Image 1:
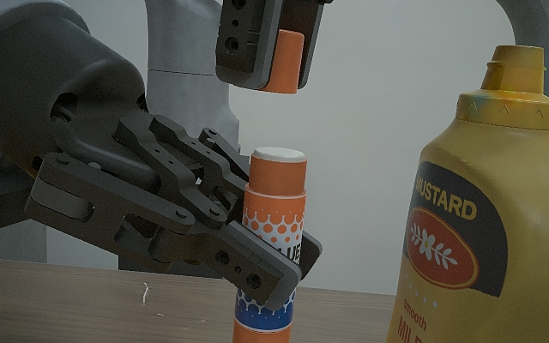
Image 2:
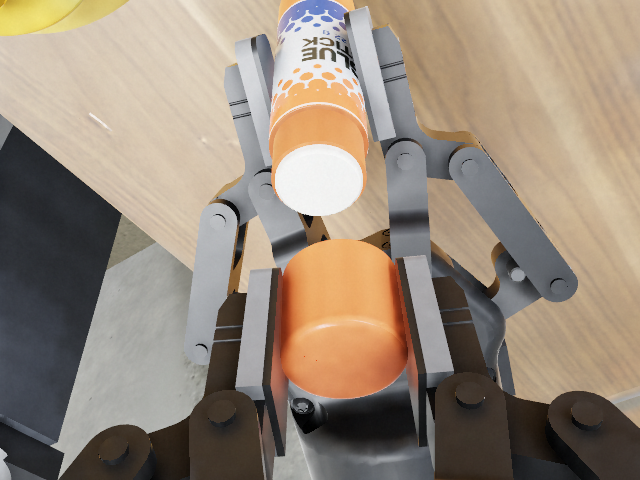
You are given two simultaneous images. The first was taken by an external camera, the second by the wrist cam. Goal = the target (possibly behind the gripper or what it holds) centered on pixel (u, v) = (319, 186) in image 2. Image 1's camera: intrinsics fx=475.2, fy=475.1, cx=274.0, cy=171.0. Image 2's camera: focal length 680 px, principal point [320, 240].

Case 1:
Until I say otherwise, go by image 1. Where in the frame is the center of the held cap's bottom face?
[264, 89]
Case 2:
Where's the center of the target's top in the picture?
[279, 151]
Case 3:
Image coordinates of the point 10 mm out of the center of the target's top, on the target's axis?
[281, 128]
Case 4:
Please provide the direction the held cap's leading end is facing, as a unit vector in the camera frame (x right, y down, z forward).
[-0.13, 0.96, 0.24]
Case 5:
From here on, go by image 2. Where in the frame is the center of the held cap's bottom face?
[339, 281]
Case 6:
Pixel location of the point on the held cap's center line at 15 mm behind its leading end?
[342, 329]
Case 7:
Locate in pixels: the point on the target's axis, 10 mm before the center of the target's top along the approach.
[320, 212]
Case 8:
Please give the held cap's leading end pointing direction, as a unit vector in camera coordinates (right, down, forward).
[-0.02, -0.66, 0.75]
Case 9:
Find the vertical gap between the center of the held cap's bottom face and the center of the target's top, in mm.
26.1
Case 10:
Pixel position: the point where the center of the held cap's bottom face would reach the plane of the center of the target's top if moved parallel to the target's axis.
[336, 208]
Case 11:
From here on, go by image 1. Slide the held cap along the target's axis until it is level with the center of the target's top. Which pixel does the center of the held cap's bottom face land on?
[259, 149]
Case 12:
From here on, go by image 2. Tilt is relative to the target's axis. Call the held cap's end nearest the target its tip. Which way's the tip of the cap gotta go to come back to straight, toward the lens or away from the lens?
Toward
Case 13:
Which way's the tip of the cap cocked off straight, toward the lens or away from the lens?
Away
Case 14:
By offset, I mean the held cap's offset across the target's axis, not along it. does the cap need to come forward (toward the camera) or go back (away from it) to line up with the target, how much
forward, 7.8 mm
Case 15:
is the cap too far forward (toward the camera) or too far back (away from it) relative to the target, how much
too far back, 7.8 mm
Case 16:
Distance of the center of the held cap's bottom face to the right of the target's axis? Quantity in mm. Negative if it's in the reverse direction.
4.1
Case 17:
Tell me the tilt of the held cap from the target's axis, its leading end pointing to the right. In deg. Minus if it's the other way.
0
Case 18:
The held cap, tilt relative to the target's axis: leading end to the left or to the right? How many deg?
0 deg
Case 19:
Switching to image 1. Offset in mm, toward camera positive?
-0.8 mm
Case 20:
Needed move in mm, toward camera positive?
0.8 mm
